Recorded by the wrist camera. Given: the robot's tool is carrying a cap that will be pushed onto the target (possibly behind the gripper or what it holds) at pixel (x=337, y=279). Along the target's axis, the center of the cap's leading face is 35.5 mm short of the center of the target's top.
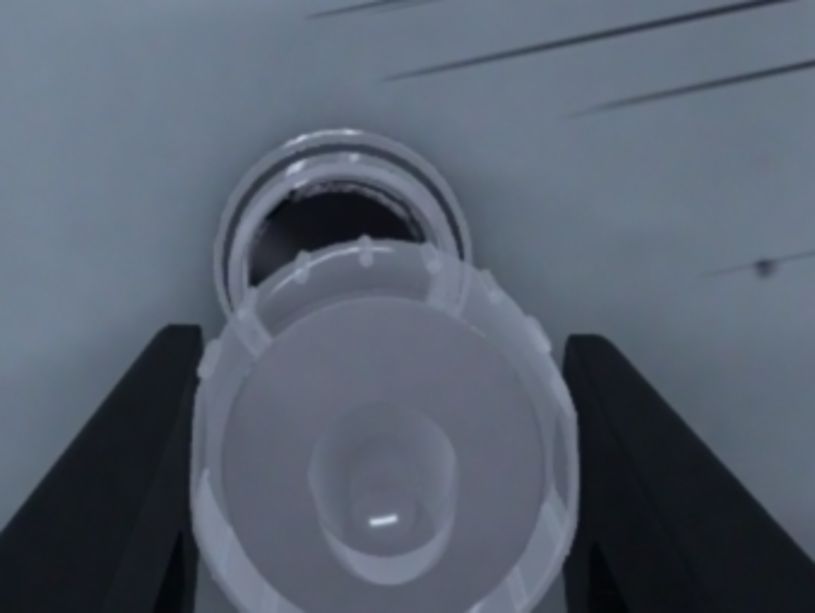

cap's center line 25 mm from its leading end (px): (389, 546)
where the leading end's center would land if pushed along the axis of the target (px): (361, 290)
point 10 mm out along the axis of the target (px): (340, 308)
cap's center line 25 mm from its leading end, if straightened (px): (400, 584)
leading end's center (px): (379, 423)
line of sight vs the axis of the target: 17 deg
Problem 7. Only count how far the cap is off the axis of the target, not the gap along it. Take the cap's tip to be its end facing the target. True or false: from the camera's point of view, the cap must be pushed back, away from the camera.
False
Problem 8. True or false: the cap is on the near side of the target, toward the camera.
False
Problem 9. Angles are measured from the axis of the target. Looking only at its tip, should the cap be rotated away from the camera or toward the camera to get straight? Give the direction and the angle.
Toward the camera, 6°
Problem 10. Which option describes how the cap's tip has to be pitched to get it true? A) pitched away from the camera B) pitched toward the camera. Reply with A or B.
B
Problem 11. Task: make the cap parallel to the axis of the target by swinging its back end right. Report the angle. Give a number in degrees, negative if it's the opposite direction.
+1
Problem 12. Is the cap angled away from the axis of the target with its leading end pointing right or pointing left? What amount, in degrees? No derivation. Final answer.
right, 1 deg
